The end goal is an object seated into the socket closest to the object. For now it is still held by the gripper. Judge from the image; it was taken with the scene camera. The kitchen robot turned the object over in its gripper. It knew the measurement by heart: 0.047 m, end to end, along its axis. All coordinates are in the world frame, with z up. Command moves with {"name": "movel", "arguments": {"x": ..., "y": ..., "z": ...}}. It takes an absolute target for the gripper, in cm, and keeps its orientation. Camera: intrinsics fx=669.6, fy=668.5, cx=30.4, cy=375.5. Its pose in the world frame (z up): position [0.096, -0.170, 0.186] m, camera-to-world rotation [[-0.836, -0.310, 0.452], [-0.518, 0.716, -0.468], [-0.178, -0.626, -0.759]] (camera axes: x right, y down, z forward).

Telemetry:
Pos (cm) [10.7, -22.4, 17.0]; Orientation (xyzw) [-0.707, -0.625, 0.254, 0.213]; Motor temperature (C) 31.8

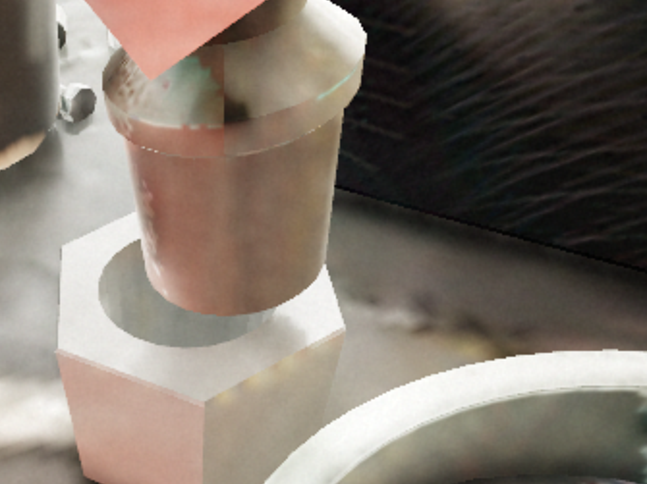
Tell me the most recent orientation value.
[-0.707, -0.625, 0.254, 0.213]
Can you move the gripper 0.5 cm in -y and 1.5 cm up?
{"name": "movel", "arguments": {"x": 10.7, "y": -22.9, "z": 18.5}}
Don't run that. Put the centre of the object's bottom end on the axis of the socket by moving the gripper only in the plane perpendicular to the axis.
{"name": "movel", "arguments": {"x": 11.4, "y": -22.8, "z": 17.0}}
